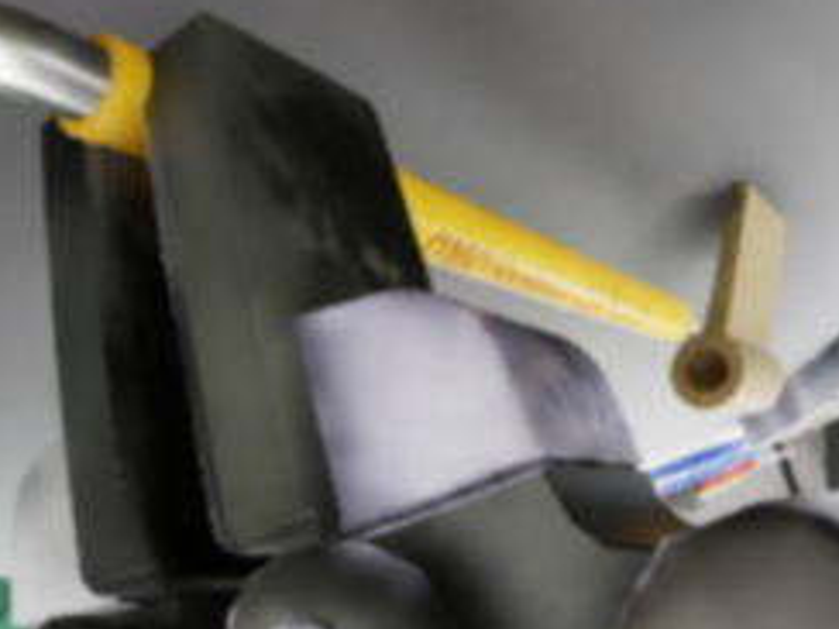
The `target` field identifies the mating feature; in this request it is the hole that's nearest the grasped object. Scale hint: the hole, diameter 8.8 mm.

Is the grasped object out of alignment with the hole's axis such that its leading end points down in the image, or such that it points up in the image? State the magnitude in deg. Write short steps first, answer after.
Leading end at (690,326)
50 mm back along its center line: (592,288)
If it were straight, that would be at (589,290)
The difference has a component of 2.6 px up in the image
At about 7.05 px/mm, that's 2.6 / 7.05 = 0.4 mm
Its tail end leans asin(0.4 / 50) = 0° that way
Answer: 0 degrees
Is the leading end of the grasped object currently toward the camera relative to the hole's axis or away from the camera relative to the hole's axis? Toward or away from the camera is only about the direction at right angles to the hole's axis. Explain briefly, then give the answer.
Leading end at (690,326), hole at (706,370)
Gap along the axis ≈ 8.3 mm
Pushed straight in, it lands at (702,330)
Its miss has a component of 15.4 px away from the camera
Scale that way ≈ 4.78 px/mm
Offset = 15.4 / 4.78 = 3.2 mm
Answer: away
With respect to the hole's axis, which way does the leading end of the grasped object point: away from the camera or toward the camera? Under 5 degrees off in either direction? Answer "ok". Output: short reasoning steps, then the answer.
Leading end at (690,326)
50 mm back along its center line: (592,288)
If it were straight, that would be at (589,290)
The difference has a component of 1.5 px toward the camera
At about 6.29 px/mm, that's 1.5 / 6.29 = 0.2 mm
Its tail end leans asin(0.2 / 50) = 0° that way
Answer: ok
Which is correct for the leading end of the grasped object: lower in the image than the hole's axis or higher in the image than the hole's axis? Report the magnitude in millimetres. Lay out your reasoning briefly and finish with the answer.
Leading end at (690,326), hole at (706,370)
Gap along the axis ≈ 8.3 mm
Pushed straight in, it lands at (702,330)
Its miss has a component of 37.7 px up in the image
Scale that way ≈ 5.2 px/mm
Offset = 37.7 / 5.2 = 7.2 mm
Answer: higher, 7.2 mm
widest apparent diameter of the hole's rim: 46 px
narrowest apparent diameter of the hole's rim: 42 px
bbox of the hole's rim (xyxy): [685, 348, 727, 393]
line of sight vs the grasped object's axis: 18 degrees
